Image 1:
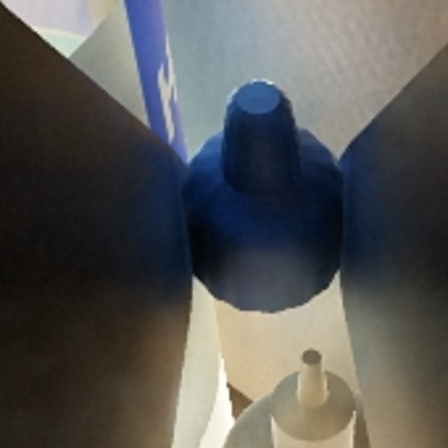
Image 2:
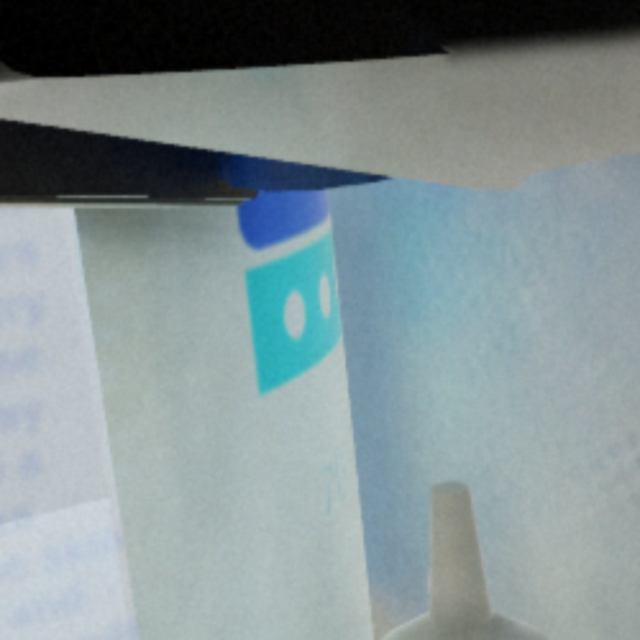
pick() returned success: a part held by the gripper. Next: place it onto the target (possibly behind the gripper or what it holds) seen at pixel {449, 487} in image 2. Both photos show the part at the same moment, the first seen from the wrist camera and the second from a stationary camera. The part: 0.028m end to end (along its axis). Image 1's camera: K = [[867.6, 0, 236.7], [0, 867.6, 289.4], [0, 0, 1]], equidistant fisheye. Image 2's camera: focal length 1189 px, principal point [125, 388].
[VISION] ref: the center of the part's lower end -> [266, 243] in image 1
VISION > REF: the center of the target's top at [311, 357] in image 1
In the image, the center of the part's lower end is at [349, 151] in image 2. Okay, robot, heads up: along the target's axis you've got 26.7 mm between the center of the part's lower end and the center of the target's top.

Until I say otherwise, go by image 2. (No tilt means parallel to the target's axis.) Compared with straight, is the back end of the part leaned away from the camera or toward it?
Toward the camera
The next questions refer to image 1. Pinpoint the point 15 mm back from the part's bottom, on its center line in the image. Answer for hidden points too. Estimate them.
[262, 173]
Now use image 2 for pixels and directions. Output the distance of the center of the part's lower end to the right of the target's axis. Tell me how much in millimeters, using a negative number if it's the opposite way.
-5.2
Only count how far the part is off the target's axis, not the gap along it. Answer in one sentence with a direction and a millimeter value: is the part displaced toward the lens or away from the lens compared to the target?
It is displaced 1.2 mm away from the lens.
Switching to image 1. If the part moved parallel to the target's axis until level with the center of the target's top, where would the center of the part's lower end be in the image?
[276, 360]
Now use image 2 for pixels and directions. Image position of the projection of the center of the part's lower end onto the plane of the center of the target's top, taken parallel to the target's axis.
[382, 487]
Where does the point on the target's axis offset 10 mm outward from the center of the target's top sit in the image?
[439, 364]
